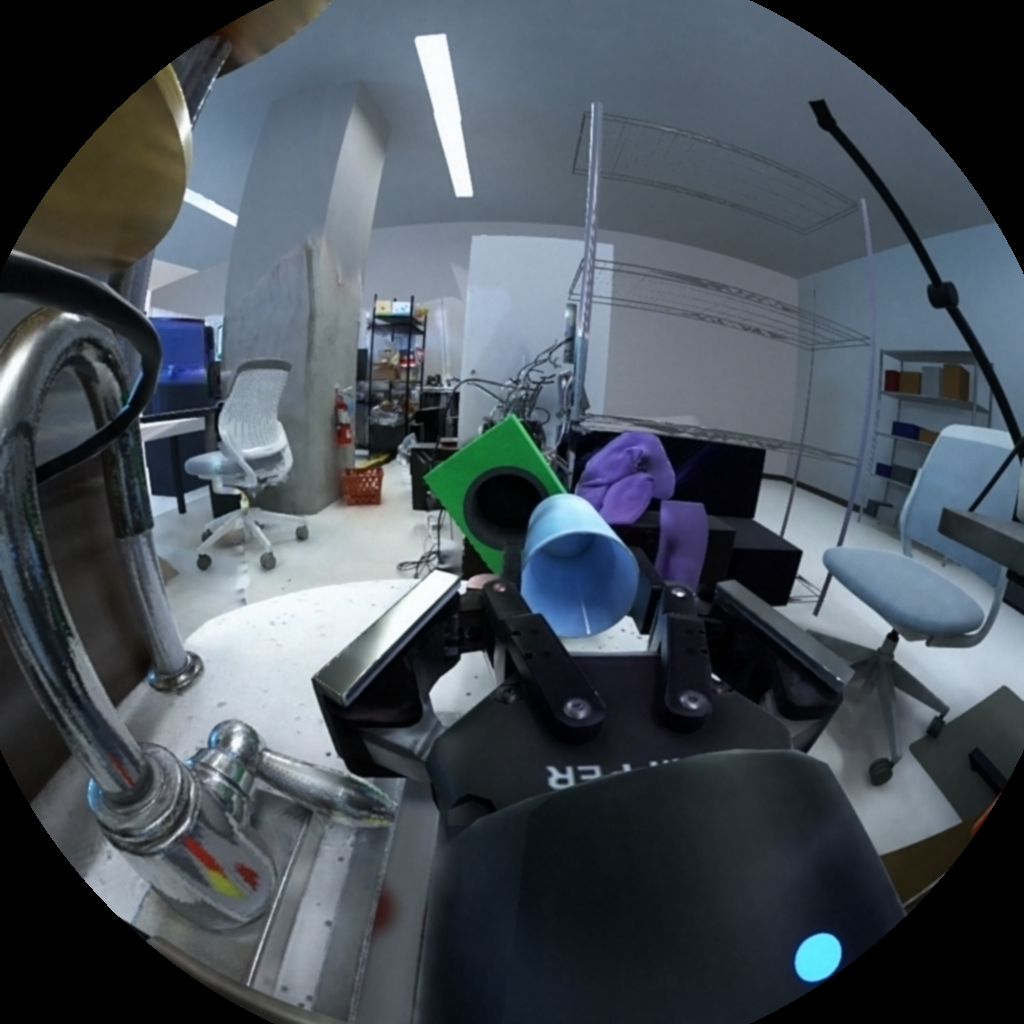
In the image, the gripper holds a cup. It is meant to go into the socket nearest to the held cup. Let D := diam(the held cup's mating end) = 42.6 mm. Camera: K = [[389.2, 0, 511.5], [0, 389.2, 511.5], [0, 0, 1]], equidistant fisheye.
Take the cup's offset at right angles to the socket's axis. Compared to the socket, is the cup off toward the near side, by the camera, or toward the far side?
Toward the far side, 3 mm.
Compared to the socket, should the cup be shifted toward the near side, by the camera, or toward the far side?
Toward the near side, 3 mm.
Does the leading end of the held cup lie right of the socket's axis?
yes
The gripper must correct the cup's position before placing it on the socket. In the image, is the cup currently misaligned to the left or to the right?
To the right
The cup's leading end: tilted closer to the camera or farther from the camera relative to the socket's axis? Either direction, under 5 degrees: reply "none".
none
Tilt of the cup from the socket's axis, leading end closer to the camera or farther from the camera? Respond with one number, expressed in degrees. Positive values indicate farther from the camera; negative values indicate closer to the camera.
-3
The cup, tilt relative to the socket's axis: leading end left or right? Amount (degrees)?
1 degree left
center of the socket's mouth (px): (507, 510)
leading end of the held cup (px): (563, 527)
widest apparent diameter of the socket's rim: 73 px
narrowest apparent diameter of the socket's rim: 70 px
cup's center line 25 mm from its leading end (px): (568, 545)
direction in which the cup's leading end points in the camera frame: [0.03, -0.33, 0.95]
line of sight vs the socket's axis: 16 degrees
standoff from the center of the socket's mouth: 27 mm
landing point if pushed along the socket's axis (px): (560, 512)
